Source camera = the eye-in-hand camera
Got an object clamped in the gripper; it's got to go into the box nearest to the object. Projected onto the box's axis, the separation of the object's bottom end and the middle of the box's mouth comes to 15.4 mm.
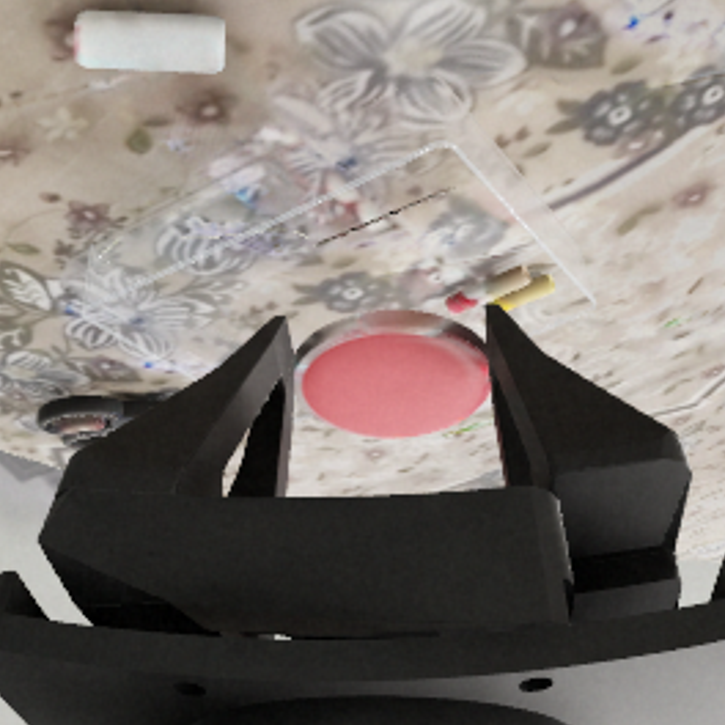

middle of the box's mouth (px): x=347, y=318
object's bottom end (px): x=392, y=370
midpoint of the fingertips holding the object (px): x=387, y=333
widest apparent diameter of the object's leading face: 202 px
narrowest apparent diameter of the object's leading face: 116 px
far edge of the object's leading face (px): x=395, y=422
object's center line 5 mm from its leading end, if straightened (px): x=395, y=388
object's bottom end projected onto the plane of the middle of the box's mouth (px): x=385, y=315
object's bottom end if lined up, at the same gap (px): x=352, y=373
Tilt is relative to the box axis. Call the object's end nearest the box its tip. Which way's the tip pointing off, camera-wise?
Away from the camera.
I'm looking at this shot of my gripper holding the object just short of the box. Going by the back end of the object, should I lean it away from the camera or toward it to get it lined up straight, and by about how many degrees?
Away from the camera, 9°
